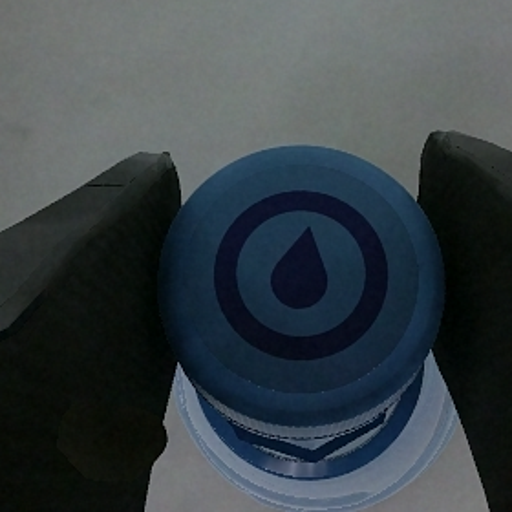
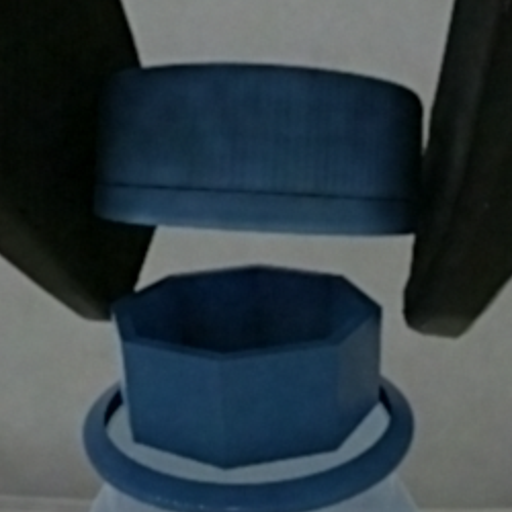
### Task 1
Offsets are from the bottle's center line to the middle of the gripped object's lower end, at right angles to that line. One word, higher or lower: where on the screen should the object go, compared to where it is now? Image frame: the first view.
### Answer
lower
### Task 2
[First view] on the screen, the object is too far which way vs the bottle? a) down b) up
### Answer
b
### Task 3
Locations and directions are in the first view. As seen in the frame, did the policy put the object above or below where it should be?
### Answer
Above
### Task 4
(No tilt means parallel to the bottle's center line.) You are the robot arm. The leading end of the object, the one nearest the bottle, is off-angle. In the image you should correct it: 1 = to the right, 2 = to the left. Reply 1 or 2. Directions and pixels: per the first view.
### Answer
1
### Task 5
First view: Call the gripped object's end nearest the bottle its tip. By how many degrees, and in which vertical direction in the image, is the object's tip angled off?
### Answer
10° down
